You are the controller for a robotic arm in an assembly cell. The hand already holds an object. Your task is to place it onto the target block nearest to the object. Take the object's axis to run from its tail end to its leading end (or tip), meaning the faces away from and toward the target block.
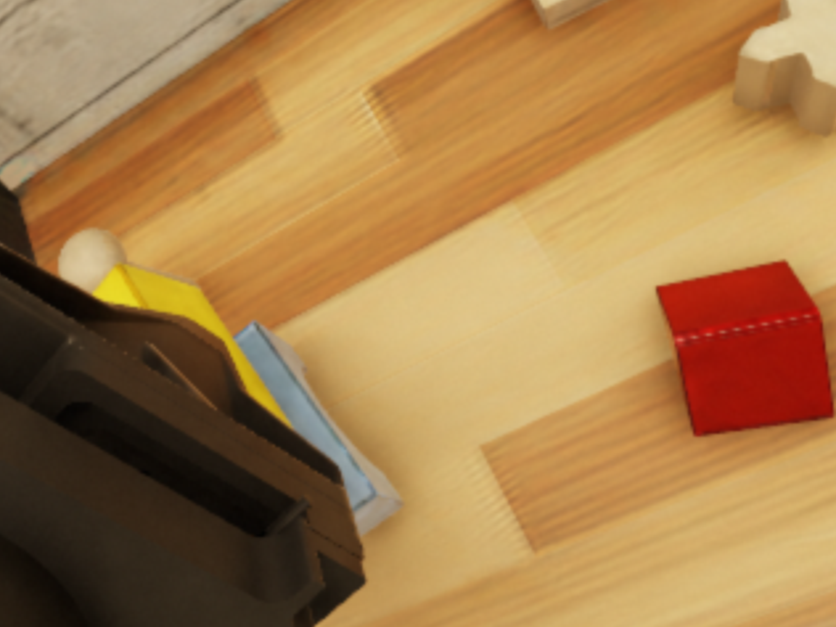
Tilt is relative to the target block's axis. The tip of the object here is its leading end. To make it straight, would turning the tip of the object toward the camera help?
No
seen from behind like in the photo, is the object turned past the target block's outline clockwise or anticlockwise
anticlockwise
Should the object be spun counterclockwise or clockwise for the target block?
Clockwise
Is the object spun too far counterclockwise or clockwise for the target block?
Counterclockwise
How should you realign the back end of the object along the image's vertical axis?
Tilt it up
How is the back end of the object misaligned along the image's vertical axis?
Tilted down
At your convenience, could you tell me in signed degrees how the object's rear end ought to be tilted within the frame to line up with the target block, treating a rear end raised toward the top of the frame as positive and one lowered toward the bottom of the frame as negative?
+8°
